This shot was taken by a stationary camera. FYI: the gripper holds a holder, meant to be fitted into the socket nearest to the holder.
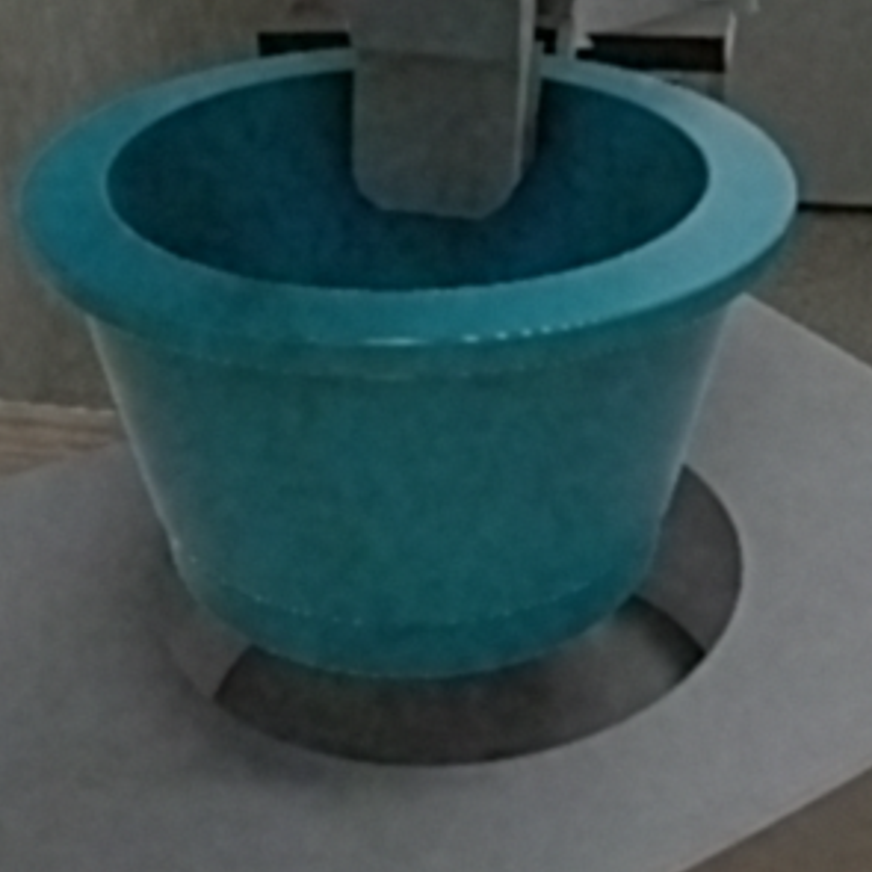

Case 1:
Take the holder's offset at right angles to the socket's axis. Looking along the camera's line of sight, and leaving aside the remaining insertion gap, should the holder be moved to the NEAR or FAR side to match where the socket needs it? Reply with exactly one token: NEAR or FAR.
NEAR
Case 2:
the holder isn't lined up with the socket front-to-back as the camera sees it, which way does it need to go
forward, toward the camera
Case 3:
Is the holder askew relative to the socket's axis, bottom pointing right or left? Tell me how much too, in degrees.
4 degrees left
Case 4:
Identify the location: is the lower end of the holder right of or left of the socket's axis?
Left
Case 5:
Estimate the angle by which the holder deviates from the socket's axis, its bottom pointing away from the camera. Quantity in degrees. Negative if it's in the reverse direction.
1
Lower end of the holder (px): (413, 513)
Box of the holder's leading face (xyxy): [171, 388, 656, 678]
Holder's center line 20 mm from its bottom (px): (409, 357)
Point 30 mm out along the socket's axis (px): (426, 314)
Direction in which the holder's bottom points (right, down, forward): [-0.03, 0.89, 0.45]
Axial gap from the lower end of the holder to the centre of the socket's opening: 3.2 mm
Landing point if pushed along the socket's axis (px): (416, 536)
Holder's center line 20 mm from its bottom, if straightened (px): (397, 357)
